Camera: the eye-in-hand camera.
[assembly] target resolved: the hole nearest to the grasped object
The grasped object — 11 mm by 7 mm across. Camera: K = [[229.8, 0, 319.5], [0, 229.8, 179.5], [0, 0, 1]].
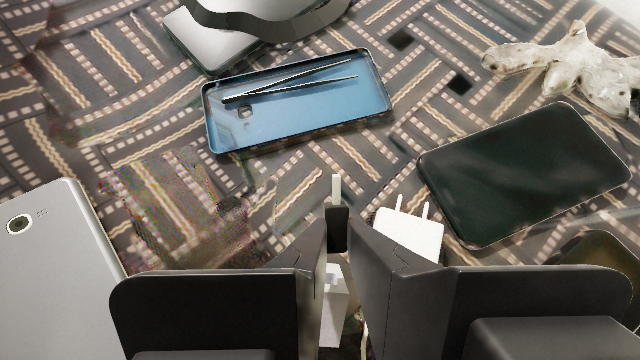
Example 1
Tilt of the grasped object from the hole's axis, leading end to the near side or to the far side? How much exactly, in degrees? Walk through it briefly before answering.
If it were straight, the grasped object would be seen about 65° from end-on
It's seen about 57° from end-on
Its tail end leans 65 - 57 = 8° to the near side, so its leading end points to the far side
Answer: 8° to the far side
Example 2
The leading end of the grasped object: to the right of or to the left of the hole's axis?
right
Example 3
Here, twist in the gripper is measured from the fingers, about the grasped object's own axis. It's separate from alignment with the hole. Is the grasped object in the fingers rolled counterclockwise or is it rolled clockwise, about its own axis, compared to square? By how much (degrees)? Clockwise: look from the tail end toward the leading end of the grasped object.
4° counterclockwise
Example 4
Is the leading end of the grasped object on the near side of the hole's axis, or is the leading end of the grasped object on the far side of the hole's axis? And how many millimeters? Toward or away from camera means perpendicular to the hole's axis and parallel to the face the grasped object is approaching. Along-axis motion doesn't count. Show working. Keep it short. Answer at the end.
Leading end at (335, 249), hole at (323, 277)
Gap along the axis ≈ 20.7 mm
Pushed straight in, it lands at (327, 288)
Its miss has a component of 10.0 px to the near side
Scale that way ≈ 1.14 px/mm
Offset = 10.0 / 1.14 = 8.8 mm
Answer: 8.8 mm to the near side
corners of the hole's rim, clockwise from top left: (310, 271), (335, 273), (338, 284), (311, 282)
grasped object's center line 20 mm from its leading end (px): (336, 211)
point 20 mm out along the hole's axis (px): (330, 242)
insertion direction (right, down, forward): [-0.17, 0.97, 0.15]
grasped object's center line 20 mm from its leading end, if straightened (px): (342, 210)
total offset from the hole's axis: 9.3 mm
